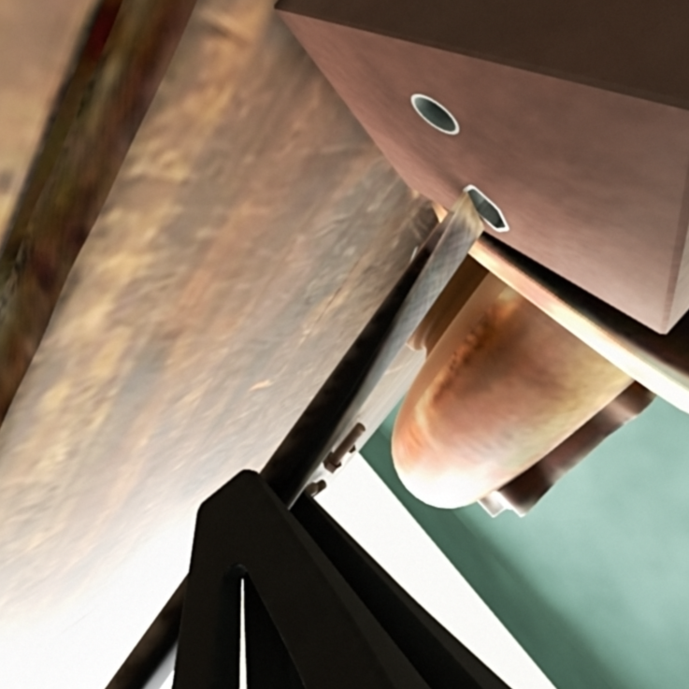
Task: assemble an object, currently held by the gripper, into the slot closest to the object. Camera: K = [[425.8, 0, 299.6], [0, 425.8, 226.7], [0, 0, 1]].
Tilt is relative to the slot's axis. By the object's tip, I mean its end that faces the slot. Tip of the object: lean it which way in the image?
Right

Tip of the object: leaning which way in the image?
Left

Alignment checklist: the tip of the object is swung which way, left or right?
left

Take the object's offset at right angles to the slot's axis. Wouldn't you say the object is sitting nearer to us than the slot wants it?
No

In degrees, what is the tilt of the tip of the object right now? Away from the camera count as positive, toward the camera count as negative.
+6°

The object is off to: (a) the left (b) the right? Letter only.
a

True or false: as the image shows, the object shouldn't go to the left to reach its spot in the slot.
True

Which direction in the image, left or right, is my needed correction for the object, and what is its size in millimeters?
Right, 1.7 mm
